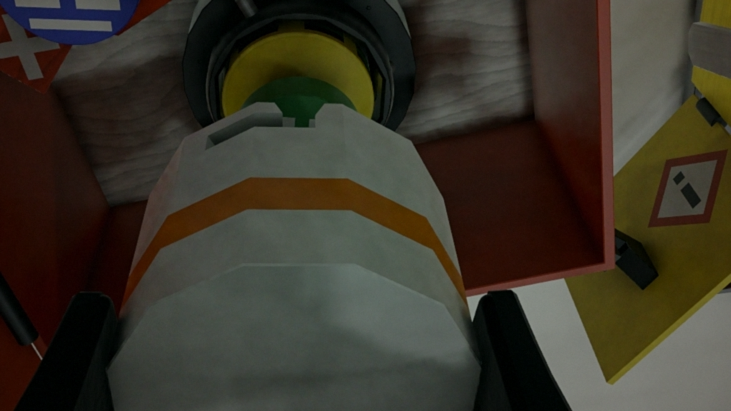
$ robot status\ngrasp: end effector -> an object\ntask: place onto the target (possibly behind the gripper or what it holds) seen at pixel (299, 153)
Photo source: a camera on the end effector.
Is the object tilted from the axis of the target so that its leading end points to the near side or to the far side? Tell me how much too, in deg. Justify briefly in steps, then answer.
If it were straight, the object would be seen about 37° from end-on
It's seen about 38° from end-on
Its back end leans 38 - 37 = 1° to the far side, so its leading end points to the near side
So: near side, 1 degree
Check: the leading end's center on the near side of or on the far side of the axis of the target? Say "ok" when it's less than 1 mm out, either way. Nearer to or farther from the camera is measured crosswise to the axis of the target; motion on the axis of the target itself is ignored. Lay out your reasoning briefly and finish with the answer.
Leading end at [298, 226], target at [299, 153]
Gap along the axis ≈ 32.5 mm
Pushed straight on, it lands at [297, 148]
Its miss has a component of 5.3 px to the near side
Scale that way ≈ 3.39 px/mm
Offset = 5.3 / 3.39 = 1.6 mm
So: near side
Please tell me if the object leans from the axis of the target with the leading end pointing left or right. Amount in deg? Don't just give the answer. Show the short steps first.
Leading end at [298, 226]
30 mm back along its center line: [297, 325]
If it were straight, that would be at [298, 323]
The difference has a component of 1.4 px left
At about 5.32 px/mm, that's 1.4 / 5.32 = 0.3 mm
Its back end leans asin(0.3 / 30) = 1° that way, so its leading end points right
So: right, 1 degree
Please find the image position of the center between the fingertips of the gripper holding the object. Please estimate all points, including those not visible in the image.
[297, 334]
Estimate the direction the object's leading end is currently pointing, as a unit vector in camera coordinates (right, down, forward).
[-0.06, -0.60, 0.80]
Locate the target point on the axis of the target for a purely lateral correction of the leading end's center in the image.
[299, 232]
